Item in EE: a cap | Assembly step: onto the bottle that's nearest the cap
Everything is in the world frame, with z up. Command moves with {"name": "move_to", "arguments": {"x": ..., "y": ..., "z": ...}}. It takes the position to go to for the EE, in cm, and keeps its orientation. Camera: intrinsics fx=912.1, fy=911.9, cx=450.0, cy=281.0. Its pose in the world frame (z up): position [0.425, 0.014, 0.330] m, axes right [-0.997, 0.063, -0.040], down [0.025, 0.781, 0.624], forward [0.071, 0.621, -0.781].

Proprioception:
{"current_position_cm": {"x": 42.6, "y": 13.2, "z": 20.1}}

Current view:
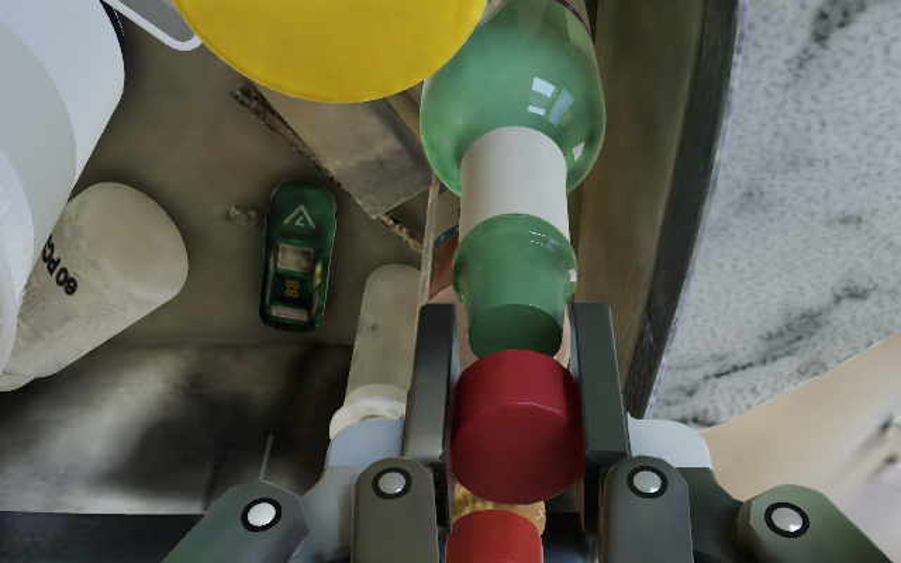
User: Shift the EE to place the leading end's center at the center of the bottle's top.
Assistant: {"name": "move_to", "arguments": {"x": 42.6, "y": 12.9, "z": 18.9}}
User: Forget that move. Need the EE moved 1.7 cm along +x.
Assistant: {"name": "move_to", "arguments": {"x": 44.3, "y": 13.2, "z": 20.1}}
